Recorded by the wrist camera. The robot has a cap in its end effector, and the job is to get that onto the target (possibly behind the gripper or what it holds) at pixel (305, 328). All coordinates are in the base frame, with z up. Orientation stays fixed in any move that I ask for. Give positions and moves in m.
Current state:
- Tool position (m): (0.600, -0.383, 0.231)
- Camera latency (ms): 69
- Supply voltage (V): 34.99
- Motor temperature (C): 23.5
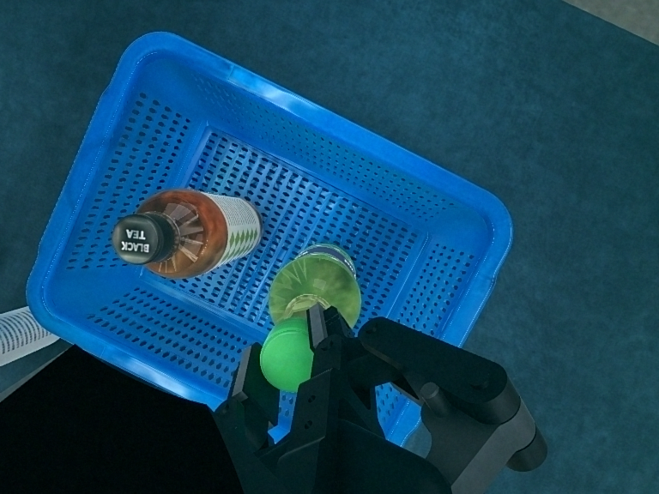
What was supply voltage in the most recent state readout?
34.99 V
